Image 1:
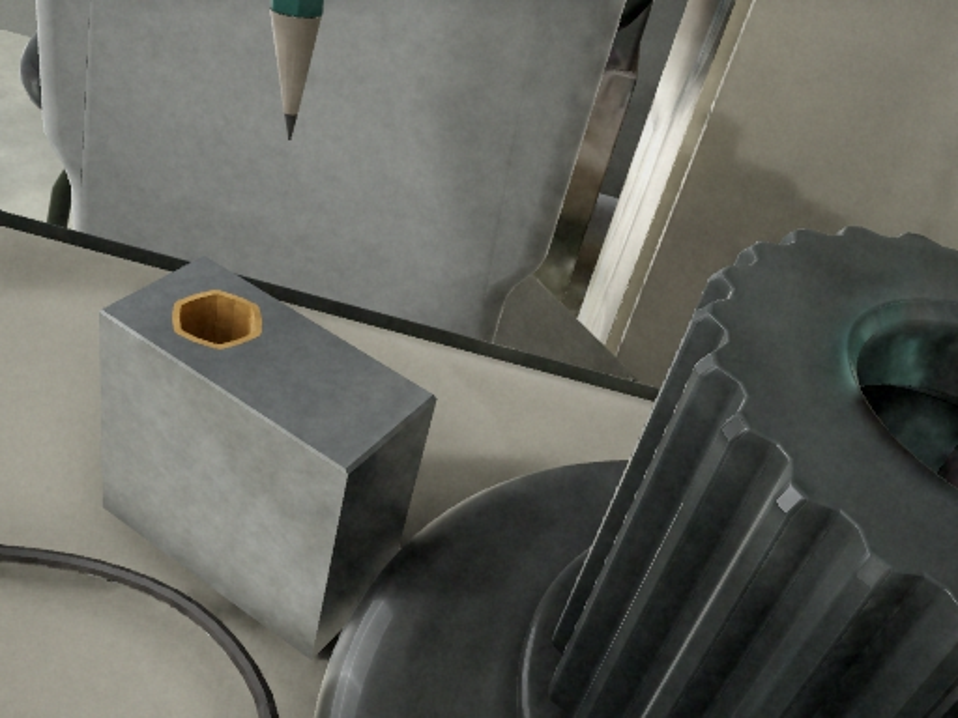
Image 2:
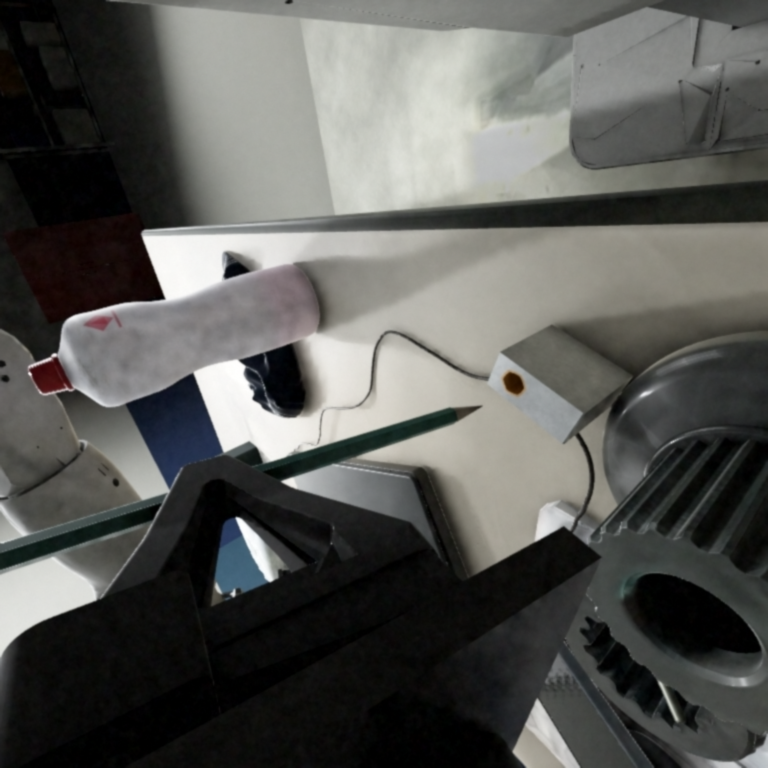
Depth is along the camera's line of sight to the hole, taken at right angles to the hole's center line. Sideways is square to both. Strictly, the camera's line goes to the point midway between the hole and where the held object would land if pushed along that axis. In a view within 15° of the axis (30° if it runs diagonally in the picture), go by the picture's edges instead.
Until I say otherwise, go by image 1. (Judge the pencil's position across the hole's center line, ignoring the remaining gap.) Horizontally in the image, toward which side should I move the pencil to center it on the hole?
The left.

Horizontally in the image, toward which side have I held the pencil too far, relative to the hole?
The right.

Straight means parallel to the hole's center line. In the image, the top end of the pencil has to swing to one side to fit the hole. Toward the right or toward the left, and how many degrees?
Toward the right, 3°

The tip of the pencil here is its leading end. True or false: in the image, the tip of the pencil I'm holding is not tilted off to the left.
True

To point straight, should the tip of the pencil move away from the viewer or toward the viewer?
away

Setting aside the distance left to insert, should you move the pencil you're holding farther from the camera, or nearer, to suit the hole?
Nearer
